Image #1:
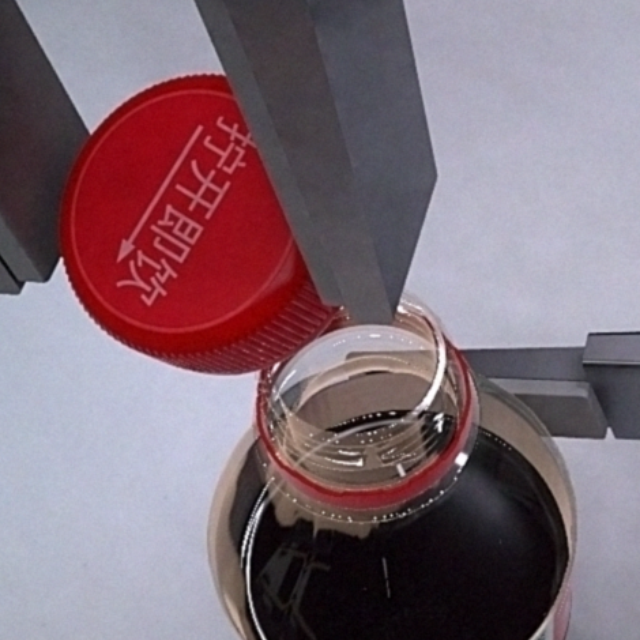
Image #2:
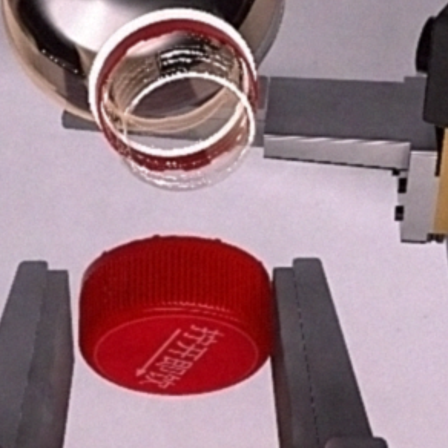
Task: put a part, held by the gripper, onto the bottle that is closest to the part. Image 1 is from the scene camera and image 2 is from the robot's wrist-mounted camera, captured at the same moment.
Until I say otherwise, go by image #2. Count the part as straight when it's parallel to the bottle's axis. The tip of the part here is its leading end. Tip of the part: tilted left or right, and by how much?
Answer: Right by 13°
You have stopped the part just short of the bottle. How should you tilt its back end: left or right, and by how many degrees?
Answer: Right, 13°
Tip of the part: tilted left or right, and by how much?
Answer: Right by 13°
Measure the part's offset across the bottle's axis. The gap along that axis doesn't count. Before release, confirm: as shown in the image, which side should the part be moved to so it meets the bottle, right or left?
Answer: Right
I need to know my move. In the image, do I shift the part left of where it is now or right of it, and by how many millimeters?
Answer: Right of it, 8.7 mm
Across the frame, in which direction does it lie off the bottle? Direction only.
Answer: left
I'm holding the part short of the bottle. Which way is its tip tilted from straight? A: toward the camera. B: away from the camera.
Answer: A
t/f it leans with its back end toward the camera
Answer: false
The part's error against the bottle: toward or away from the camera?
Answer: Away
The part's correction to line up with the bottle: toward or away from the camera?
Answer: Toward
